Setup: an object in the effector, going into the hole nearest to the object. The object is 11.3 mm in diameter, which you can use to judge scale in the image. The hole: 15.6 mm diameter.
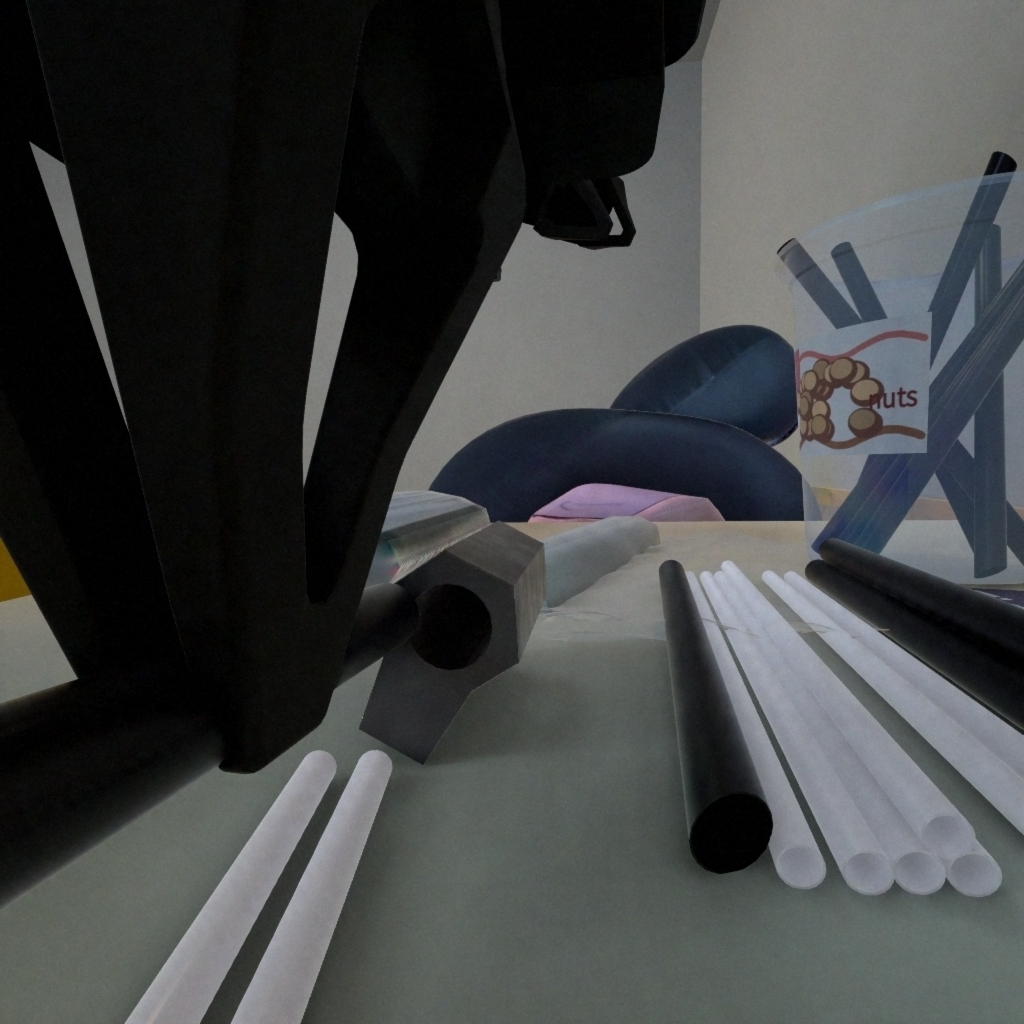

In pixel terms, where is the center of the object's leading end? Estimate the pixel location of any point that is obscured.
[387, 614]

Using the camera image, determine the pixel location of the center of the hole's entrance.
[449, 627]

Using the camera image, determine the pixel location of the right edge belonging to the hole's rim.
[492, 629]

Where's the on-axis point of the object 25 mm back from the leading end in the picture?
[322, 646]

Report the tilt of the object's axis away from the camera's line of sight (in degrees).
22

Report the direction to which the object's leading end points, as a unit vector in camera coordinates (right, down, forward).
[0.14, 0.01, 0.99]

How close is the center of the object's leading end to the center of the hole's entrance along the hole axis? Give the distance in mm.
3.0 mm

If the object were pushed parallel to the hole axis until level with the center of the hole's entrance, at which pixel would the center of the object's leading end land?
[393, 610]

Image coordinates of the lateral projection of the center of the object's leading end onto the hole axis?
[444, 631]

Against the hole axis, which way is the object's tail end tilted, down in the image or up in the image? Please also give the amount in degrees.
5° up

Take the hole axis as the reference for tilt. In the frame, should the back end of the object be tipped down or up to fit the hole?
down

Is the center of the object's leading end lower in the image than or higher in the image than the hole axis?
Higher
